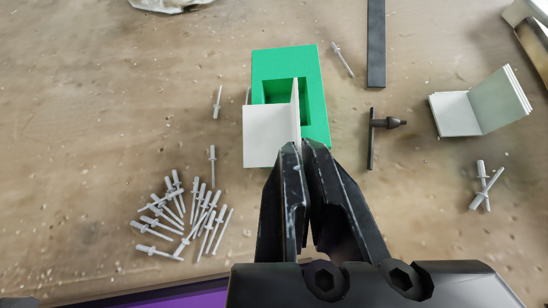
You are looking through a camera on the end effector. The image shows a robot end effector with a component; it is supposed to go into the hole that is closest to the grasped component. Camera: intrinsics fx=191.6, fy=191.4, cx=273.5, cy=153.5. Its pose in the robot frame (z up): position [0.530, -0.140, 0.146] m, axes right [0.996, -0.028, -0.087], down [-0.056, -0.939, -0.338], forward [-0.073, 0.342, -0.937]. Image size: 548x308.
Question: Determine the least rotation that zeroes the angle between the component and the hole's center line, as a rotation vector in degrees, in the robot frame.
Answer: [-12, -3, 0]
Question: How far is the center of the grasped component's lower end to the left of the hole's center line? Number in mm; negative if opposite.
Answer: 14.5
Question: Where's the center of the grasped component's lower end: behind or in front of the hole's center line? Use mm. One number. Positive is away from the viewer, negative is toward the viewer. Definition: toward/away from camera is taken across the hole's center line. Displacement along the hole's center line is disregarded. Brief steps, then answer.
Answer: Bottom at (268, 135), hole at (285, 101)
Gap along the axis ≈ 7.1 mm
Pushed straight in, it lands at (269, 139)
Its miss has a component of 35.5 px toward the viewer
Scale that way ≈ 1.22 px/mm
Offset = 35.5 / 1.22 = 29.1 mm
So: -29.1
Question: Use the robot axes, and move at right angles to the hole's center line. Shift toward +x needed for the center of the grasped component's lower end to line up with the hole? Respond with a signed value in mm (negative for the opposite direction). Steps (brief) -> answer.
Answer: Move to the right ≈ 14.5 mm, along [1.00, 0.08, 0.00]
Move away from the viewer ≈ 29.2 mm, along [-0.08, 1.00, 0.00]
x: 14.5 × 1.0 + 29.2 × -0.08 = 12.2 mm
So: 12.2
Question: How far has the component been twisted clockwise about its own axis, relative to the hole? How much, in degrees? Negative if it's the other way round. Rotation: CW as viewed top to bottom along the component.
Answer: 0
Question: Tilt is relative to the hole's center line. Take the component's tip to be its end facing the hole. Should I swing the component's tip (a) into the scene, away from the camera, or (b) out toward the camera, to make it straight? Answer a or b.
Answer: b
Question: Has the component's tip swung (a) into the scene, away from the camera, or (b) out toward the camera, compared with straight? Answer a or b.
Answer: a
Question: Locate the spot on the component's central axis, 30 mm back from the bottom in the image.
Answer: (265, 121)
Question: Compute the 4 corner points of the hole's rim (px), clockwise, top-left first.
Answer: (261, 80), (306, 76), (311, 125), (262, 128)
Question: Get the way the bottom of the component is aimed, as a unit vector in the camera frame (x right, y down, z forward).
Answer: [0.03, 0.13, 0.99]
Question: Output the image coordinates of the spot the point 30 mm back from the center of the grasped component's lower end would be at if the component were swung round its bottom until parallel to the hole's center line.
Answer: (262, 110)
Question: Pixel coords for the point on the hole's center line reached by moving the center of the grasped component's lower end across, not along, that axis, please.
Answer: (284, 95)
